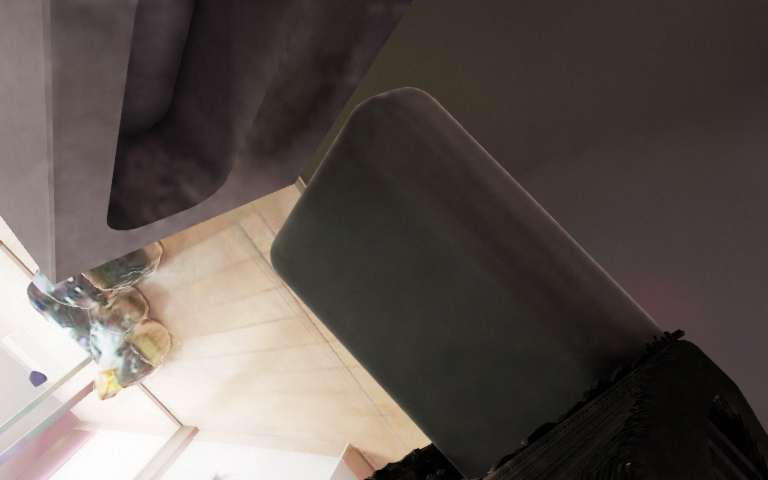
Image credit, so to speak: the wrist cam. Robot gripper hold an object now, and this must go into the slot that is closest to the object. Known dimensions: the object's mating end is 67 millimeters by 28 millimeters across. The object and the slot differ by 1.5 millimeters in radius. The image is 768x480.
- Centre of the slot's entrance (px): (198, 121)
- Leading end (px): (324, 173)
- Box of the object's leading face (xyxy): [263, 81, 401, 247]
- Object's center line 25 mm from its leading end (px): (389, 241)
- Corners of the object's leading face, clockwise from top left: (353, 96), (401, 81), (307, 221), (263, 247)
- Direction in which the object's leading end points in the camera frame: [-0.69, -0.73, 0.06]
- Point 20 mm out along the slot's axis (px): (260, 199)
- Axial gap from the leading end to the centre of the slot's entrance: 16 mm
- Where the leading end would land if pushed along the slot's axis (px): (288, 129)
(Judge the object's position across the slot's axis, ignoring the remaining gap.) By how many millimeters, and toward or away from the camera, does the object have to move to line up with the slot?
29 mm toward the camera.
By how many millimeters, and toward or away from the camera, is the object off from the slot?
29 mm away from the camera.
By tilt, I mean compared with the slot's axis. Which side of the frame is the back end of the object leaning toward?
Right
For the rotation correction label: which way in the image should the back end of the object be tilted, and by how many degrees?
Left, 4°
